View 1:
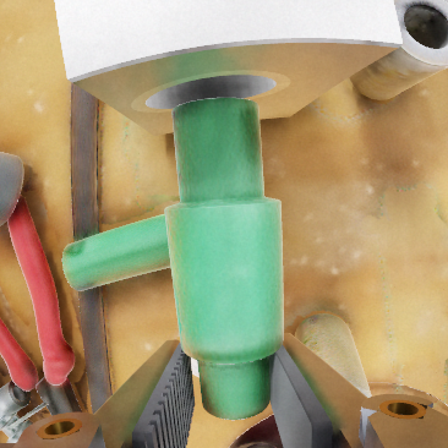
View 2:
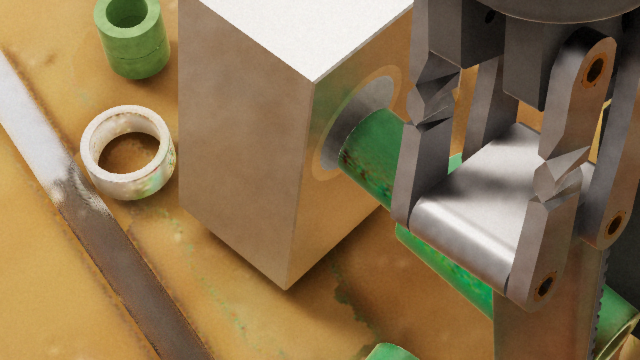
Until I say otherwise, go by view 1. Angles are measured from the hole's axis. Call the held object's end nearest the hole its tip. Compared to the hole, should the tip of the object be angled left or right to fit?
Left.
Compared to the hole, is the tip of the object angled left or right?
Right.
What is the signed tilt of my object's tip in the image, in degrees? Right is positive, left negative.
5°
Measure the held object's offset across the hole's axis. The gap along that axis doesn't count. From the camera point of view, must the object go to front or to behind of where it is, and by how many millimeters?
To front, 4.3 mm
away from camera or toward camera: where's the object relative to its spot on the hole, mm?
away from camera, 4.3 mm
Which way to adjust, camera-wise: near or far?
Near.
